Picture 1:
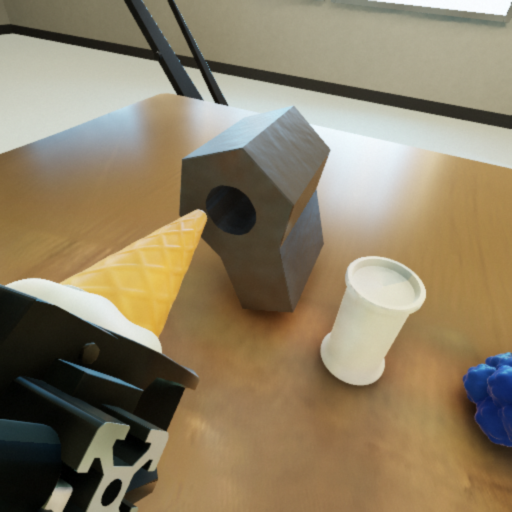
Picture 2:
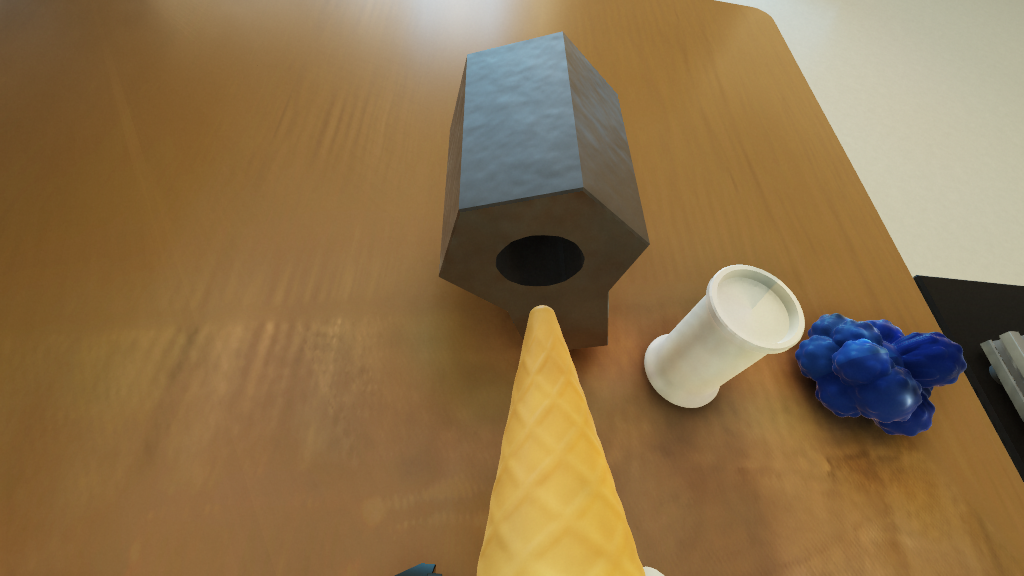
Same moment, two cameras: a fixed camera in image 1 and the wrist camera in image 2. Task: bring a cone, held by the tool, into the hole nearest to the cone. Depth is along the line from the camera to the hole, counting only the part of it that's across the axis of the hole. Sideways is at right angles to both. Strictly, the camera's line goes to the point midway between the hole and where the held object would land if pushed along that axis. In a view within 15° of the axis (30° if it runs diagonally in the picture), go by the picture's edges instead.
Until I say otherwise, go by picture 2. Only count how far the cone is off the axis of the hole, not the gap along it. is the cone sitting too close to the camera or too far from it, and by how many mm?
too close to the camera, 9 mm

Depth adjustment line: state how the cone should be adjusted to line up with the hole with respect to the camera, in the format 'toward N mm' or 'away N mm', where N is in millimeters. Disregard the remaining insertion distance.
away 9 mm

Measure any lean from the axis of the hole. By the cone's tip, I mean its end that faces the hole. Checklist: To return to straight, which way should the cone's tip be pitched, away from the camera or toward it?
The tip should be pitched 4° away from the camera.
